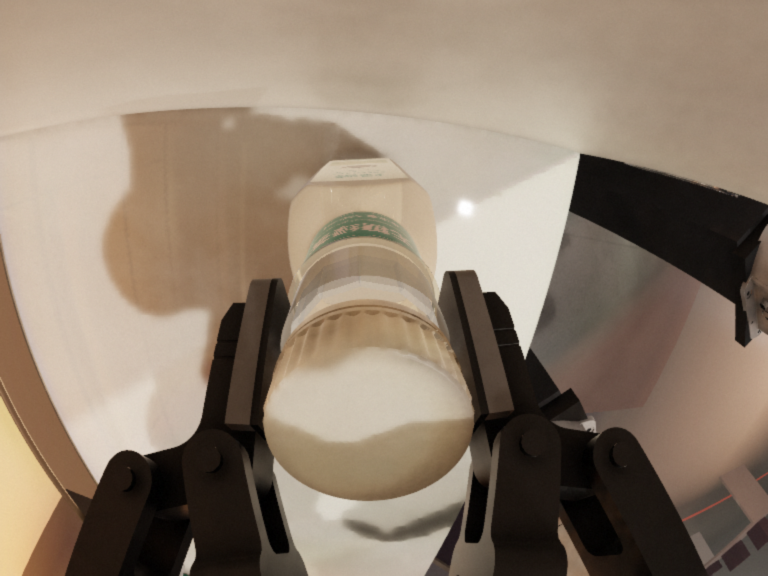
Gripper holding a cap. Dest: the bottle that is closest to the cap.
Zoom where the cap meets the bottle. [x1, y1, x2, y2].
[190, 240, 500, 550]
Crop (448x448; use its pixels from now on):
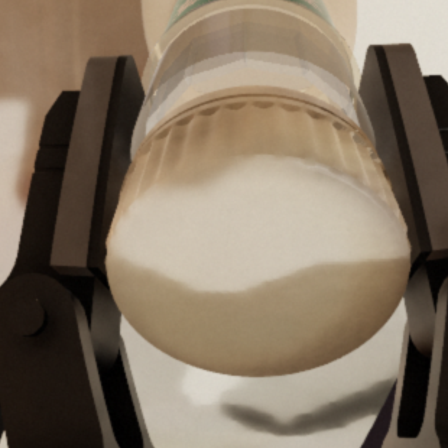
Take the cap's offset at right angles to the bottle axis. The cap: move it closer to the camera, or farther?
Closer
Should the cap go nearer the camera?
Yes
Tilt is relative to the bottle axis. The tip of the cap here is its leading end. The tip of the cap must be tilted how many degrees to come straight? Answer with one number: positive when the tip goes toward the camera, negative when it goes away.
+5°
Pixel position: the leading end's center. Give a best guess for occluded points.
[256, 206]
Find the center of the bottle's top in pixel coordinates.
[254, 163]
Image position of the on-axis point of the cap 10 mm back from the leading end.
[258, 245]
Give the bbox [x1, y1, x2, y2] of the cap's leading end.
[127, 84, 385, 299]
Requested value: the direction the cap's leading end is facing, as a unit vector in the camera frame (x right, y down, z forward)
[-0.06, -0.33, 0.94]
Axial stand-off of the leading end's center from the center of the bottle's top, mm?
3.5 mm
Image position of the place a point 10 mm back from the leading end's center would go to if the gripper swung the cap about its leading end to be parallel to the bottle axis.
[258, 250]
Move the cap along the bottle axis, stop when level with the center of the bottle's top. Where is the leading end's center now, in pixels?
[256, 193]
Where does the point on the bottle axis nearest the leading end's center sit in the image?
[254, 176]
